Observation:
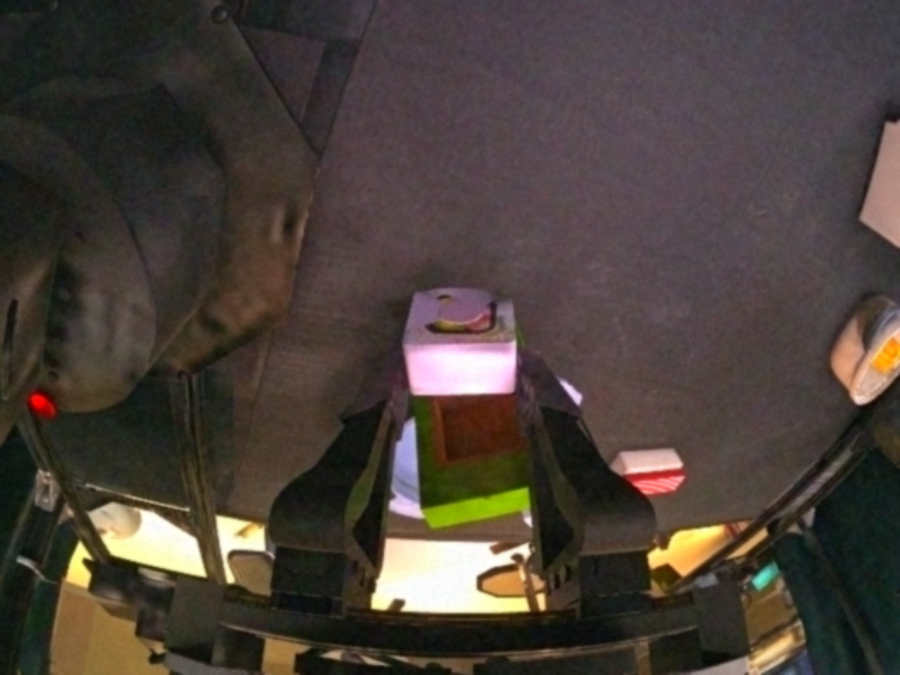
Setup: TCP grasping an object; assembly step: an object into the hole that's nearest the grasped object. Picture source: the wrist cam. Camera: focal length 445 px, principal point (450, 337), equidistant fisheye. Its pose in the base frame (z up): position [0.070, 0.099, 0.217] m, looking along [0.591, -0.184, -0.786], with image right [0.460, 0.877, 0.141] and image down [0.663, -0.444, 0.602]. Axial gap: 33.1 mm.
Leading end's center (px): (464, 361)
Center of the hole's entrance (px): (480, 415)
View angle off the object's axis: 52.0°
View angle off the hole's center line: 41.1°
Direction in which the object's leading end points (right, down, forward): [0.07, 0.82, 0.57]
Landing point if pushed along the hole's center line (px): (479, 415)
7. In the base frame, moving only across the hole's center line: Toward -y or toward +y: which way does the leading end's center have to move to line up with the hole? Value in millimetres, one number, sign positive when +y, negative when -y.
1
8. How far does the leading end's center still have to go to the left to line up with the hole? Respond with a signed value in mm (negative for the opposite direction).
-1
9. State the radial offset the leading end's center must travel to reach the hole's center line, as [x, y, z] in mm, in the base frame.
[0.2, 0.6, 0.1]
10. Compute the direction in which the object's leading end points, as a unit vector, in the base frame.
[0.91, -0.40, 0.05]
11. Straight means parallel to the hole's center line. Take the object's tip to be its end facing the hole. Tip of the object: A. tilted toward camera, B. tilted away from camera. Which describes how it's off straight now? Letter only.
A
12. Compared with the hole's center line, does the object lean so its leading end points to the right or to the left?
Left
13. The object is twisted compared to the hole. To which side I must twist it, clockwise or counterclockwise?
Counterclockwise
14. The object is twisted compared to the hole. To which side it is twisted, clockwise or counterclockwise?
Clockwise
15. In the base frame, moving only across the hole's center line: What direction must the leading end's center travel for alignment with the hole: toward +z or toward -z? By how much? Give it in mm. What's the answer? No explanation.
0 mm
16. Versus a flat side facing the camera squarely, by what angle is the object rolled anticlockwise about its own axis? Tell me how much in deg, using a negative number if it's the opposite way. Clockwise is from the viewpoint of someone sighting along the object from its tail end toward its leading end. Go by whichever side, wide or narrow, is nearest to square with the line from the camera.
-4.5
